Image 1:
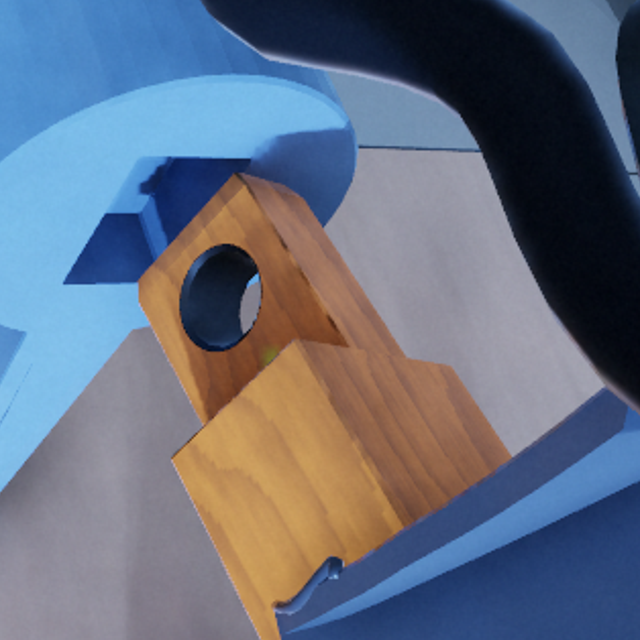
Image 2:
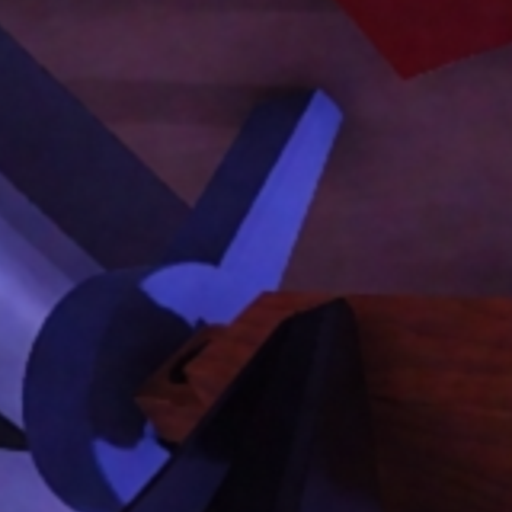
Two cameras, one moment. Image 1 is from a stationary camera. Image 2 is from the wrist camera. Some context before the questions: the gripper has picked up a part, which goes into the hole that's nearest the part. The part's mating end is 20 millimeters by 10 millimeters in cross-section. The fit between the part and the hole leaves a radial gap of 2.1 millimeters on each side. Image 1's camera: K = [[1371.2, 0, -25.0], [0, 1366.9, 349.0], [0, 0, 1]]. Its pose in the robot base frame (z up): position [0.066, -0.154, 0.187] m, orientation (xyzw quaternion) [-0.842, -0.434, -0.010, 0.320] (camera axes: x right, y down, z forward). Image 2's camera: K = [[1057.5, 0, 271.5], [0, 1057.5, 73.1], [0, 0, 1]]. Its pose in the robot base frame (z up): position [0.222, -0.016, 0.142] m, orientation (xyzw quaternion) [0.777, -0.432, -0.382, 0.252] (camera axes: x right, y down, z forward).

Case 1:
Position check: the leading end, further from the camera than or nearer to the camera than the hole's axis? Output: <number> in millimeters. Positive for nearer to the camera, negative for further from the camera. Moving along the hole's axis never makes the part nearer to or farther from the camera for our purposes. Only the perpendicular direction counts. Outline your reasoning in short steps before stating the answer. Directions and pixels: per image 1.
Image 1: leading end at (208, 233), hole at (153, 224)
Image 2: leading end at (179, 378), hole at (196, 392)
Let g be the gap along the axis, d the offset away from image 1's camera, and s the offset to the right in image 1
s ≈ 5.6 mm
In image 1 it looks 3.1 mm out along the axis: 0.85 g + 0.52 d - 0.01 s = 3.1
In image 2 it looks -2.5 mm across the axis (down is positive): -0.99 d + 0.1 s = -2.5
Solving: g = 1.8 mm, d = 3.1 mm
Answer: -3.1

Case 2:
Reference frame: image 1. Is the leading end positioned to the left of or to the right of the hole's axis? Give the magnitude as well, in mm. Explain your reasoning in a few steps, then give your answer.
Leading end at (208, 233), hole at (153, 224)
Gap along the axis ≈ 1.9 mm
Pushed straight in, it lands at (203, 220)
Its miss has a component of 49.0 px to the right
Scale that way ≈ 8.74 px/mm
Offset = 49.0 / 8.74 = 5.6 mm
Answer: right, 5.6 mm

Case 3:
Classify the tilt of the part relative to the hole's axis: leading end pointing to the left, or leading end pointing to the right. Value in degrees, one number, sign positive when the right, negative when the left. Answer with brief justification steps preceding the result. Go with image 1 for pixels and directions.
Leading end at (208, 233)
30 mm back along its center line: (329, 440)
If it were straight, that would be at (295, 461)
The difference has a component of 38.4 px to the right
At about 9.75 px/mm, that's 38.4 / 9.75 = 3.9 mm
Its rear end leans asin(3.9 / 30) = 7° that way, so its leading end points to the left
Answer: -7

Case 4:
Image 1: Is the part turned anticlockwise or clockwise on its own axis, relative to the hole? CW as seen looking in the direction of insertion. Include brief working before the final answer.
Across its leading end, its midline runs from (159, 287) to (262, 174)
Matched to the hole, that would run from (178, 288) to (241, 172)
So it's rolled about 18° clockwise
Answer: clockwise

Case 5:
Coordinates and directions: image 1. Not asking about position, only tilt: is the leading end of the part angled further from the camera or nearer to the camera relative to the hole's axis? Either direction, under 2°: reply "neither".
further
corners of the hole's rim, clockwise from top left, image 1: (139, 156), (253, 158), (164, 282), (61, 284)
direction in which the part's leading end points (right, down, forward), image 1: [-0.32, -0.77, 0.56]
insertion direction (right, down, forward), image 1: [-0.22, -0.85, 0.48]
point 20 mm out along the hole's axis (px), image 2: (270, 394)
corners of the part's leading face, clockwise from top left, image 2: (128, 394), (202, 324), (226, 363), (155, 434)
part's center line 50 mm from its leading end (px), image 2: (358, 406)
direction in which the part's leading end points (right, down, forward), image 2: [-0.59, 0.15, 0.79]
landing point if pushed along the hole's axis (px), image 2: (172, 378)
